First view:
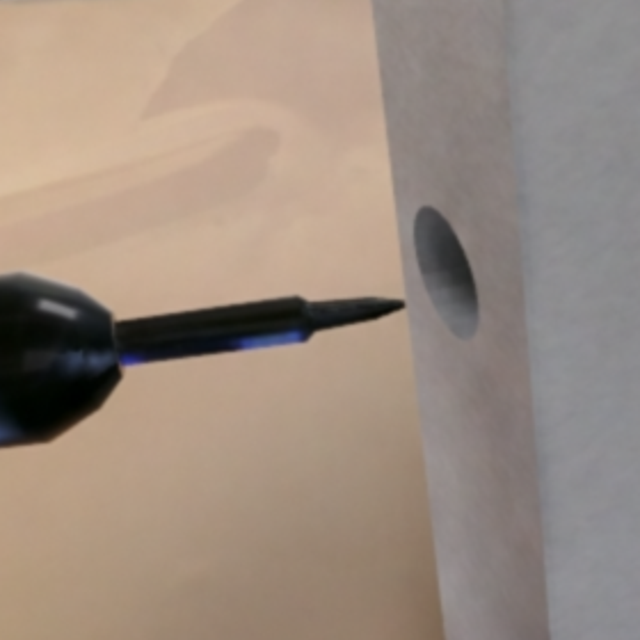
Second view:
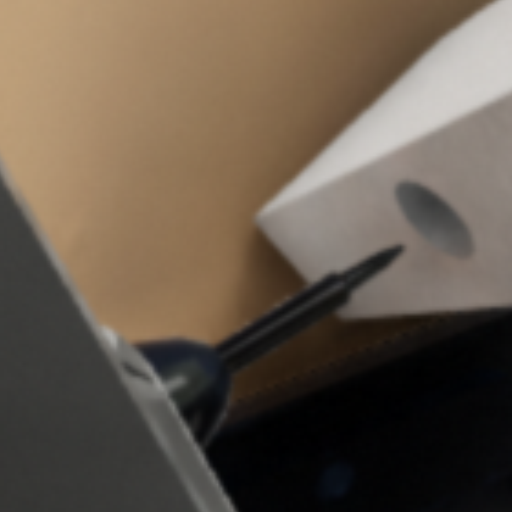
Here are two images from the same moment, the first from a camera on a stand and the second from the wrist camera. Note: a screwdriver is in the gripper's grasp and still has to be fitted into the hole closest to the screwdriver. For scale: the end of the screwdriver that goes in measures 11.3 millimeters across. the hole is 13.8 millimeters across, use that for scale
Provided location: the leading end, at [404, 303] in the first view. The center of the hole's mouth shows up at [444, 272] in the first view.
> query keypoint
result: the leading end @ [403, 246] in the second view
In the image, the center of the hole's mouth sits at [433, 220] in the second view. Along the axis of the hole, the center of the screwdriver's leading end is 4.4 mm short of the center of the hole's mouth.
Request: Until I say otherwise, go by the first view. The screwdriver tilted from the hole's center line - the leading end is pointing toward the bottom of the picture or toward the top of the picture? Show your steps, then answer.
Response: Leading end at [404, 303]
30 mm back along its center line: [110, 344]
If it were straight, that would be at [113, 369]
The difference has a component of 24.7 px toward the top of the picture
At about 9.76 px/mm, that's 24.7 / 9.76 = 2.5 mm
Its tail end leans asin(2.5 / 30) = 5° that way, so its leading end points toward the bottom of the picture
Answer: Down
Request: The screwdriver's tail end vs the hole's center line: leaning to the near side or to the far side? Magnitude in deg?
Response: 10° to the far side
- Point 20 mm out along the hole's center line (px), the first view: [247, 317]
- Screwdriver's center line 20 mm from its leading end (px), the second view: [276, 327]
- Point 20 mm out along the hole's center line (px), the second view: [321, 325]
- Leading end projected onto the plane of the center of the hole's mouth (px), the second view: [427, 223]
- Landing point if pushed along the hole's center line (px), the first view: [447, 294]
